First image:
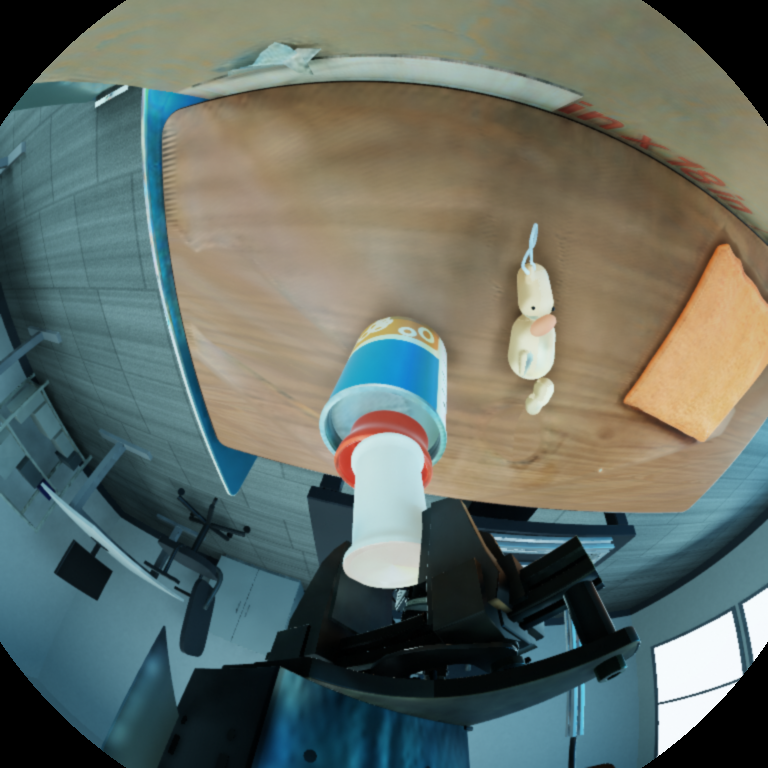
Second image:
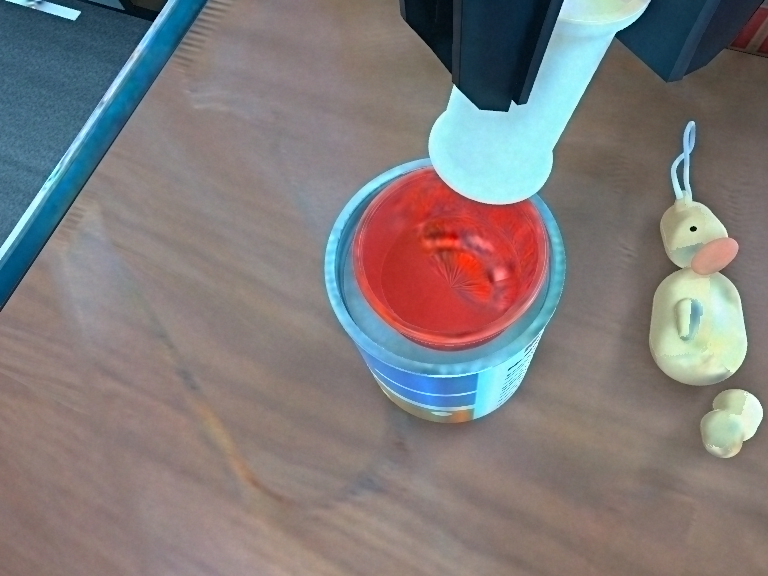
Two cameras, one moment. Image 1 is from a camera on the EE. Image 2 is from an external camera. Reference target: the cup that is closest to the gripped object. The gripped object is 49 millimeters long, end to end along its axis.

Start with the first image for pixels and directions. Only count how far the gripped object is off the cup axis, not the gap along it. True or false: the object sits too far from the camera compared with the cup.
False

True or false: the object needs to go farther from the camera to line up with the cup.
True

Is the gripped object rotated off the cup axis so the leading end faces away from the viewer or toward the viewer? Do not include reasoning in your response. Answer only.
away

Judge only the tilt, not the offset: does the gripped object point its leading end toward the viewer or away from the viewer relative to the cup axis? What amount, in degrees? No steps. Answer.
9° away

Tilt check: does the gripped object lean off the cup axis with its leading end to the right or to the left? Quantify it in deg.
10° left

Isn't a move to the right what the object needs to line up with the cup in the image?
No

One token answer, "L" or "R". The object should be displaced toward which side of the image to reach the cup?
L
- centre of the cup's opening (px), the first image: (382, 471)
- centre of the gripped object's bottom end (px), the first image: (387, 460)
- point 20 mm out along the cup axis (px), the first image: (374, 506)
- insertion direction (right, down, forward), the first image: [0.17, -0.58, 0.80]
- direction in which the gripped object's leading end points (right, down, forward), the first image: [-0.02, -0.47, 0.88]
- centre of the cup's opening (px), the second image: (448, 246)
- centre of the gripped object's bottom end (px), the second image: (489, 153)
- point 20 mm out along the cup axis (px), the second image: (446, 205)
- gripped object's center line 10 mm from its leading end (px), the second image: (501, 124)
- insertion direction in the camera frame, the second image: [0.12, 0.37, 0.92]
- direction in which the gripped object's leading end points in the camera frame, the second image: [-0.10, 0.44, 0.89]
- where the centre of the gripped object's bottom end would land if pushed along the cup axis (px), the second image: (487, 177)
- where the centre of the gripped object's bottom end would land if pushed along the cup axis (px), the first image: (391, 442)
